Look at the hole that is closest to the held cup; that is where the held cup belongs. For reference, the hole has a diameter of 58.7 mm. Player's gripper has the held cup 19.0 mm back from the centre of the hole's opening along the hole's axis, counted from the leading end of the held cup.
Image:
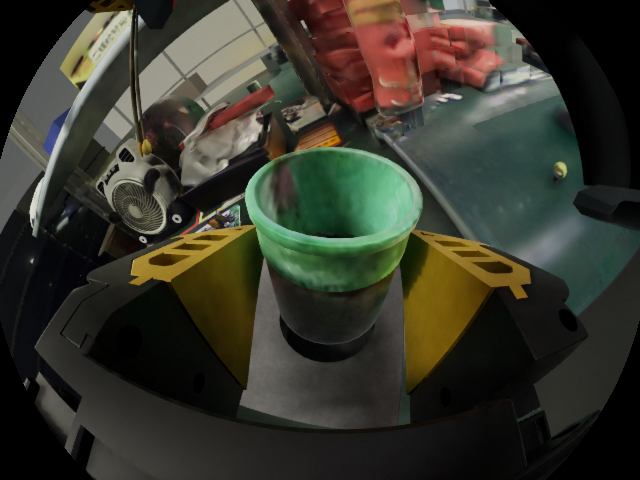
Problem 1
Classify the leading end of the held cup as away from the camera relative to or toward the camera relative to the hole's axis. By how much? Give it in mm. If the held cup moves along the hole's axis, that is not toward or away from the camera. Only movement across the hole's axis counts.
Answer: Away, 3.6 mm

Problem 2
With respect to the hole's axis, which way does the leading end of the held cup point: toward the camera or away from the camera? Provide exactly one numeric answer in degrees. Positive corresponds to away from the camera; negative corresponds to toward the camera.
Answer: 0
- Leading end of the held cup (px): (329, 295)
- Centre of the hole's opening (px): (327, 315)
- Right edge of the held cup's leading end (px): (381, 297)
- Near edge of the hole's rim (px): (324, 362)
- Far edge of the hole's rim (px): (330, 276)
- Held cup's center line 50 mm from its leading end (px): (332, 228)
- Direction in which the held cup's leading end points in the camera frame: [0.01, 0.69, 0.72]
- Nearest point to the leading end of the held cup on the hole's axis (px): (328, 301)
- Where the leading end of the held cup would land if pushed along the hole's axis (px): (328, 310)
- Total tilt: 0°
